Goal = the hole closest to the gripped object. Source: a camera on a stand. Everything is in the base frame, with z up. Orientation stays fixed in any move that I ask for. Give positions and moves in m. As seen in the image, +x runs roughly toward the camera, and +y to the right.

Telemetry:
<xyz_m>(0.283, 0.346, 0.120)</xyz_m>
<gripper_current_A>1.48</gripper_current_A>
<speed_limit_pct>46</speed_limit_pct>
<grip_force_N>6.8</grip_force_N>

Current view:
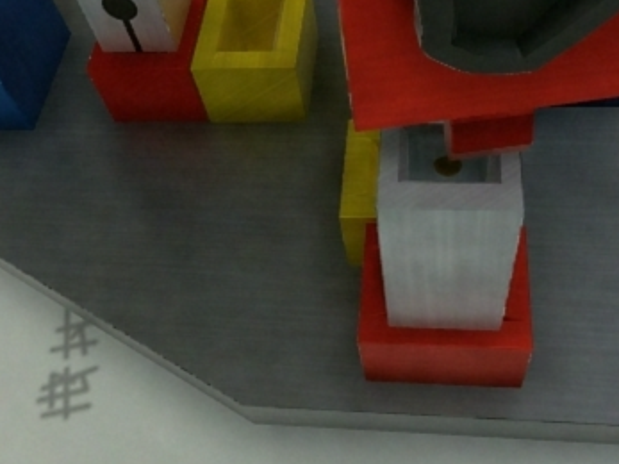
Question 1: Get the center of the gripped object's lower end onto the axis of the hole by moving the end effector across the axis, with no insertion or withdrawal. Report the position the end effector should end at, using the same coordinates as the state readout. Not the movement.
(0.284, 0.341, 0.120)
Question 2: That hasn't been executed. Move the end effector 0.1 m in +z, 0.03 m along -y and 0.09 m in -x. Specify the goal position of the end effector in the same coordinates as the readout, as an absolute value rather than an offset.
(0.193, 0.316, 0.220)
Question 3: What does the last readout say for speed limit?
46%
